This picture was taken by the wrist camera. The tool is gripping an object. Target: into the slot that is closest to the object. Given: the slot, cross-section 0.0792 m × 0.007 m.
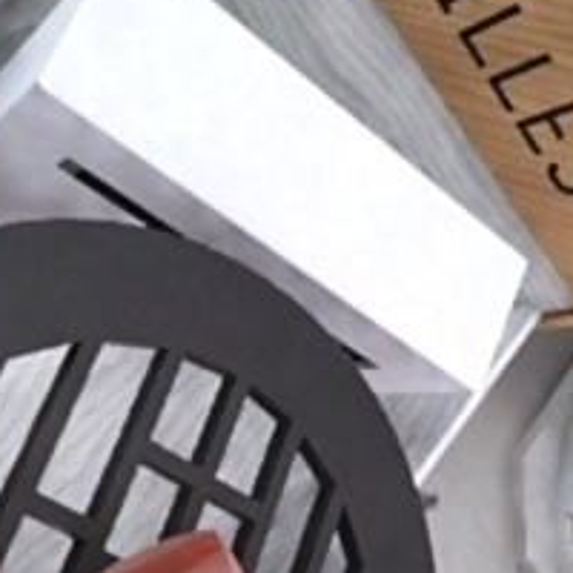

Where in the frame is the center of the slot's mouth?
(230, 274)
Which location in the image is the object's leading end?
(272, 289)
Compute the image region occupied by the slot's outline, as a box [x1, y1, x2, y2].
[71, 167, 369, 362]
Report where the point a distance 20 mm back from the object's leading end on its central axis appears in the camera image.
(237, 378)
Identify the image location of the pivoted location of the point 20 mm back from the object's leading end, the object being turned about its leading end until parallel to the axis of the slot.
(232, 380)
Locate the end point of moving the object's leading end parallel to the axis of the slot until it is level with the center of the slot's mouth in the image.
(285, 260)
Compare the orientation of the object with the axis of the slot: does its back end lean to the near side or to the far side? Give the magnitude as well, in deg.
6° to the near side
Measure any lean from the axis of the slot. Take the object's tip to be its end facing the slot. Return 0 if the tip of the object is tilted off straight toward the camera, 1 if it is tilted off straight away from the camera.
1
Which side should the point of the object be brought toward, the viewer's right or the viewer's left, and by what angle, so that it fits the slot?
The viewer's right, 2°
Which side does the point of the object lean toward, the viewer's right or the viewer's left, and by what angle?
The viewer's left, 2°
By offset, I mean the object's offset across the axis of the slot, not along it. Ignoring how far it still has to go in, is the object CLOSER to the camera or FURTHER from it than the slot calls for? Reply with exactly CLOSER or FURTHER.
CLOSER
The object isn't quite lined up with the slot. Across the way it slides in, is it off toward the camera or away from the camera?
toward
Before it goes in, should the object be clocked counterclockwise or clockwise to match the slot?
counterclockwise
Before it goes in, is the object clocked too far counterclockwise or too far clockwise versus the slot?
clockwise
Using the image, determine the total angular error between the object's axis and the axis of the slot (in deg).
6
